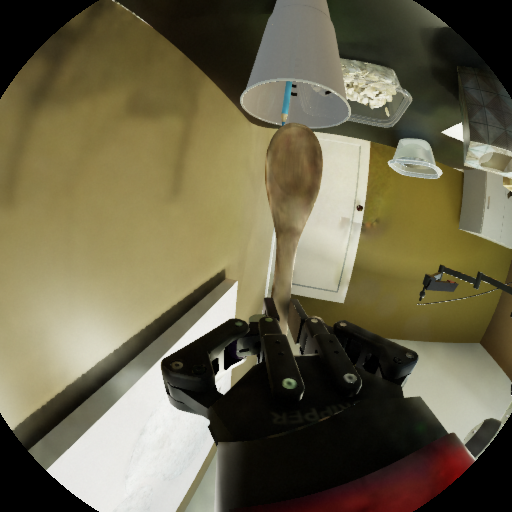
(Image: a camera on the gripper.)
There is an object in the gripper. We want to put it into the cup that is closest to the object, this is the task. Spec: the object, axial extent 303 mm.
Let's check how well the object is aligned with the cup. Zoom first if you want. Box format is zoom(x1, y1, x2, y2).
zoom(150, 20, 440, 310)
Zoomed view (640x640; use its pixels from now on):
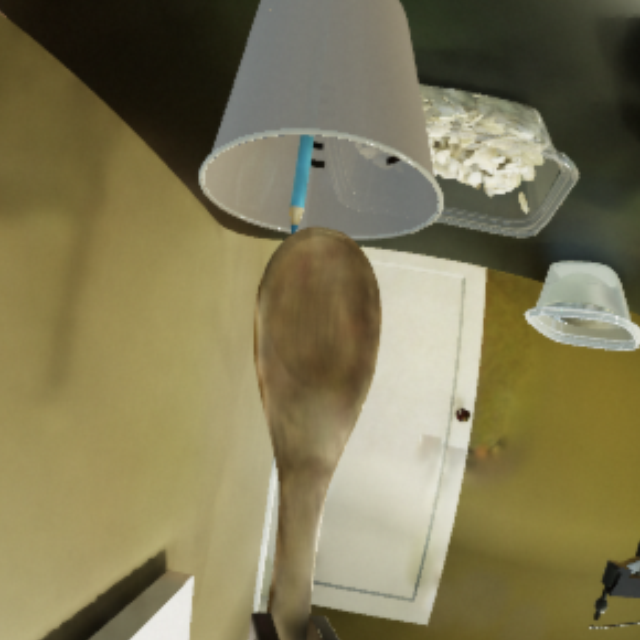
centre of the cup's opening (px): (320, 196)
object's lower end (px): (326, 230)
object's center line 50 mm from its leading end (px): (319, 355)
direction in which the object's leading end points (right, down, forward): [0.09, -0.99, -0.14]
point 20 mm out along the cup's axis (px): (316, 239)
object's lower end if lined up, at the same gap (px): (316, 241)
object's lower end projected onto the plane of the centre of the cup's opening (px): (330, 183)
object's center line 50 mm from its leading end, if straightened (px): (313, 358)

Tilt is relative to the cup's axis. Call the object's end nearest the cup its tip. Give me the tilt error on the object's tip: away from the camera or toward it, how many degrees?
Away from the camera, 7°

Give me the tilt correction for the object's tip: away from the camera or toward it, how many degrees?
Toward the camera, 7°

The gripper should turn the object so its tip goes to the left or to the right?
So the tip goes to the right.

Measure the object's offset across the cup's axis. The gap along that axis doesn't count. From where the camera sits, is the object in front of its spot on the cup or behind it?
in front

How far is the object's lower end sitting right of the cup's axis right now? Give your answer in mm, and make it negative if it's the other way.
3.5

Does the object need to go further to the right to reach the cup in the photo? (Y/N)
N
